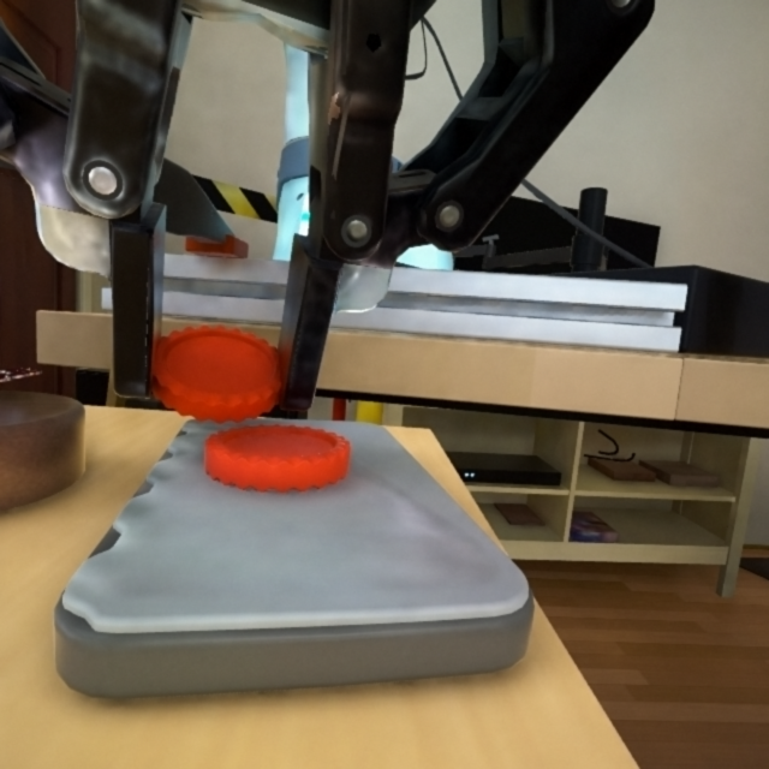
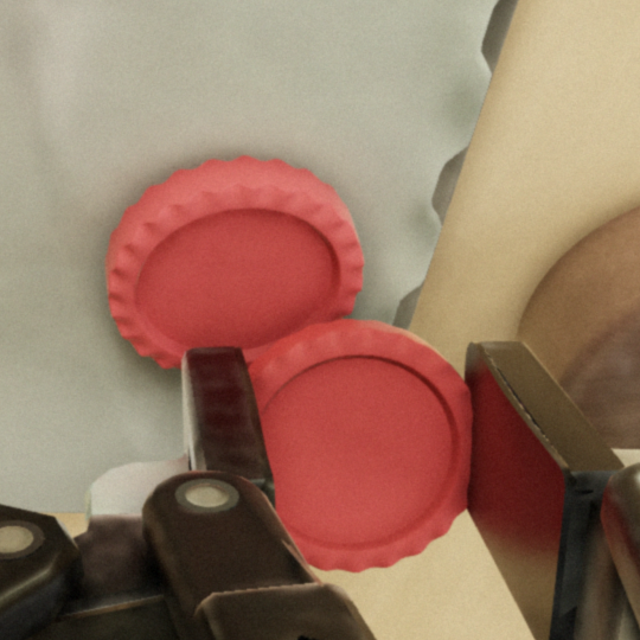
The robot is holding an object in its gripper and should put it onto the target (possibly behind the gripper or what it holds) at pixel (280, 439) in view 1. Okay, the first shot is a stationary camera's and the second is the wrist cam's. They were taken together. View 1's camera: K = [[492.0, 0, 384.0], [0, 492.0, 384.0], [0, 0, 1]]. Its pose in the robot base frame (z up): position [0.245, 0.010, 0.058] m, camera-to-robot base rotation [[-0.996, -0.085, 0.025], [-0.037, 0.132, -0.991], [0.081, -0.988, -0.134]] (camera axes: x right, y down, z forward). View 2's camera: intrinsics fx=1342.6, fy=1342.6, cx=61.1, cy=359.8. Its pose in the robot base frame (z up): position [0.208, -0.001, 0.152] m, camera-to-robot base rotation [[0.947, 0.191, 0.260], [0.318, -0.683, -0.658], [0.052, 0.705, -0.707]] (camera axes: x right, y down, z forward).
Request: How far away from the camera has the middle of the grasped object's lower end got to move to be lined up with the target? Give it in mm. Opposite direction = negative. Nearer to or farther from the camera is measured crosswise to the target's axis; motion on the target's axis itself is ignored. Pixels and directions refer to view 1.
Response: -16.2

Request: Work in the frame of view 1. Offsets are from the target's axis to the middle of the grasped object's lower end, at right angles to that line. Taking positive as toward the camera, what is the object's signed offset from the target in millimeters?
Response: -16.2 mm

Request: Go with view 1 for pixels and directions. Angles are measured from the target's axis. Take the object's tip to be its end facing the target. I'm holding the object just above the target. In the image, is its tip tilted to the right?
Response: No

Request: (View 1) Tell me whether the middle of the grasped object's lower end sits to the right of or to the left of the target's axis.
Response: left

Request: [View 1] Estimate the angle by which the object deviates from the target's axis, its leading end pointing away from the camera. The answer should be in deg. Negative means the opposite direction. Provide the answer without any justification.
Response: 29

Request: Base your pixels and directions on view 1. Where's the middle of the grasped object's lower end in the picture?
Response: (219, 380)

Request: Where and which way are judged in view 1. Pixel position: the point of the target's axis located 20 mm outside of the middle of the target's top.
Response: (285, 351)

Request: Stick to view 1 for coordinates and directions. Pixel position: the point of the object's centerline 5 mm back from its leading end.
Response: (221, 364)

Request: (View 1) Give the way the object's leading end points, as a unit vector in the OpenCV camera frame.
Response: [-0.28, 0.78, 0.55]

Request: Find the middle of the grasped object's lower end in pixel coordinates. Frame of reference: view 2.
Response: (345, 438)

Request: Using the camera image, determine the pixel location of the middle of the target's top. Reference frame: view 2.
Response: (236, 290)

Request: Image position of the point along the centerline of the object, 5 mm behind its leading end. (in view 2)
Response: (352, 451)

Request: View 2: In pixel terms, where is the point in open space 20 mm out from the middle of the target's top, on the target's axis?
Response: (261, 408)

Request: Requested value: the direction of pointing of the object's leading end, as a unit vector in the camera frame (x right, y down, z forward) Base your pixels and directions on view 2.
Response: [0.03, -0.27, 0.96]

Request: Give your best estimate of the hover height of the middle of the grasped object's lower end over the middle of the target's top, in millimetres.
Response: 10.5

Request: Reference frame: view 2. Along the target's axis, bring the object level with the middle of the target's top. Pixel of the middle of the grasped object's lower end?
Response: (329, 379)

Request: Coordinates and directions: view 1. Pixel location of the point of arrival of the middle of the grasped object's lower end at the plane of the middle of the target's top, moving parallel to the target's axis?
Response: (217, 422)
